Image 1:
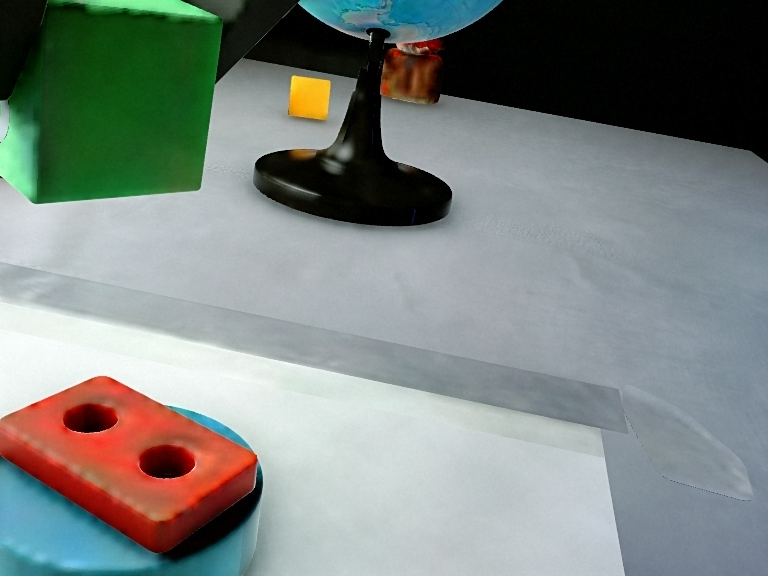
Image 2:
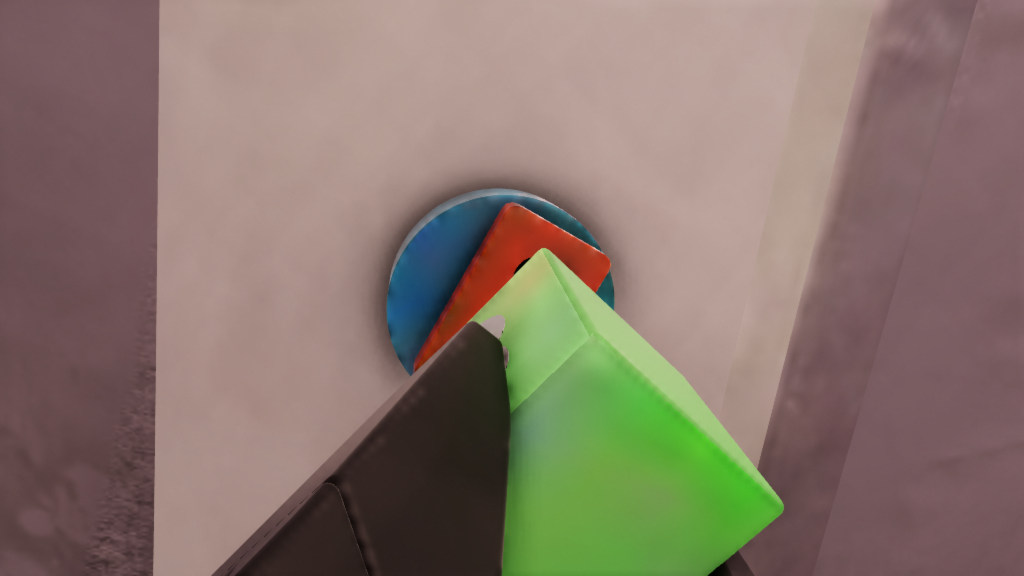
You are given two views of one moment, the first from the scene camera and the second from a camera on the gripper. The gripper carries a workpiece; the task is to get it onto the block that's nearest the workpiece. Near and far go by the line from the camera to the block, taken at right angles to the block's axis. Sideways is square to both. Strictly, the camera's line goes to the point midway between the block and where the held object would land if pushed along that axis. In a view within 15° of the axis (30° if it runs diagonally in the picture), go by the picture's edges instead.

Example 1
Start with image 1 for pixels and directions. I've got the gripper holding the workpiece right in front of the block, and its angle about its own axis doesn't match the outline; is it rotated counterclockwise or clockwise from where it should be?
It's rotated 13° clockwise from where it should be.
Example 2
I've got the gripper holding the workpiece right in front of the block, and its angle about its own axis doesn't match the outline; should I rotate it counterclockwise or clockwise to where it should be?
Rotate it 13° counterclockwise.
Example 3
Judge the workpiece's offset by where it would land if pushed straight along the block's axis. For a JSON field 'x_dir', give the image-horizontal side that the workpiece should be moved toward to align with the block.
right
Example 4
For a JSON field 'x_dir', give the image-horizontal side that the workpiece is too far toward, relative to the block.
left
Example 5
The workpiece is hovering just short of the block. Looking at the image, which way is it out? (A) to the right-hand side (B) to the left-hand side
B
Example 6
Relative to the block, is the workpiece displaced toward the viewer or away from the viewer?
Toward the viewer
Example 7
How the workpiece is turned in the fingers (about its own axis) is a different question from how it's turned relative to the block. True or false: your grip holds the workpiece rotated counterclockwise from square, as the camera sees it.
False
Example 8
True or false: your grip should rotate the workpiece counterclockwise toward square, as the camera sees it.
True
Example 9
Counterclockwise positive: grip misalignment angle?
-2°
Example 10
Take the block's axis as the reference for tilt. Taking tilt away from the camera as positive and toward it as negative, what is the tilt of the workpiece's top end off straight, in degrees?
-4°
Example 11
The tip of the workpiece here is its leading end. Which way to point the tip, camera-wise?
Toward the camera.
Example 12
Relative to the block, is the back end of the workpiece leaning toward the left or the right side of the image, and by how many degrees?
Toward the right side, 3 degrees
